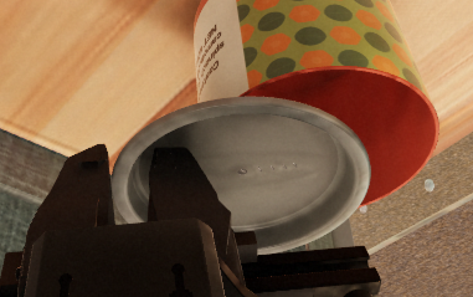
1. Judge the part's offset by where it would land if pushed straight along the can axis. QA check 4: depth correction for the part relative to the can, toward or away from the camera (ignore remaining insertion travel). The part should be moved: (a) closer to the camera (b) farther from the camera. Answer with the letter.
b
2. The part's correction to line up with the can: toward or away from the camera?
Away
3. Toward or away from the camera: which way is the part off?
Toward the camera
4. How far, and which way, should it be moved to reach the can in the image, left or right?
22 mm right
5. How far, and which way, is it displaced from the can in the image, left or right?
22 mm left
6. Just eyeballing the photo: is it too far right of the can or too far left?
It's too far left.
